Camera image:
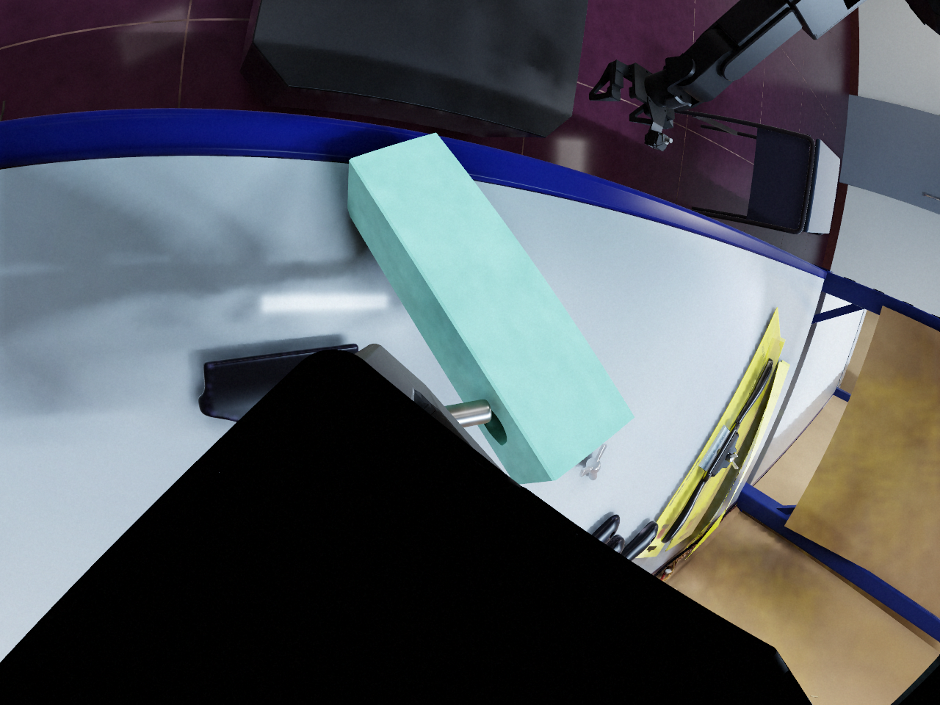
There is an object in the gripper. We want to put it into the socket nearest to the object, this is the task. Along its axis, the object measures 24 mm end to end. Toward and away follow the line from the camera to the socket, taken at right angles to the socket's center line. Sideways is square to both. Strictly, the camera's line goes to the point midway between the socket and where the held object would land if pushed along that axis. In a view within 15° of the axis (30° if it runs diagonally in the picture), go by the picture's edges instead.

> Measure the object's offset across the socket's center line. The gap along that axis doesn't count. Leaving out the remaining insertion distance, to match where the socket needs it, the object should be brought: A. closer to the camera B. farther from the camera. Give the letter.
B
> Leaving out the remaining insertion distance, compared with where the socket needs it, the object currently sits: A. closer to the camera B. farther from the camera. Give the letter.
A
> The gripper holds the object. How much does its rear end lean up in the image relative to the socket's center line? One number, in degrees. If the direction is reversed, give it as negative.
+20
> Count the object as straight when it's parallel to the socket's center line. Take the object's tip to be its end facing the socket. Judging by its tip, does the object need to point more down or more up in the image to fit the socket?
up
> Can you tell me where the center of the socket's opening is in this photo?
(492, 424)
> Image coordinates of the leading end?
(488, 410)
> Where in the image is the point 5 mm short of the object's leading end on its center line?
(465, 414)
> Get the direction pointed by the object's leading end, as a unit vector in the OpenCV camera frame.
[0.93, -0.13, 0.34]
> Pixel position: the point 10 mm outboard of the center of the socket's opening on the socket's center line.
(454, 448)
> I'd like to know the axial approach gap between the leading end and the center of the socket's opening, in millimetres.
1.2
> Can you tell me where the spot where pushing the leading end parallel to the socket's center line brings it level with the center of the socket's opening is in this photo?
(493, 407)
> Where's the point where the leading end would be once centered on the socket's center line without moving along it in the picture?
(487, 427)
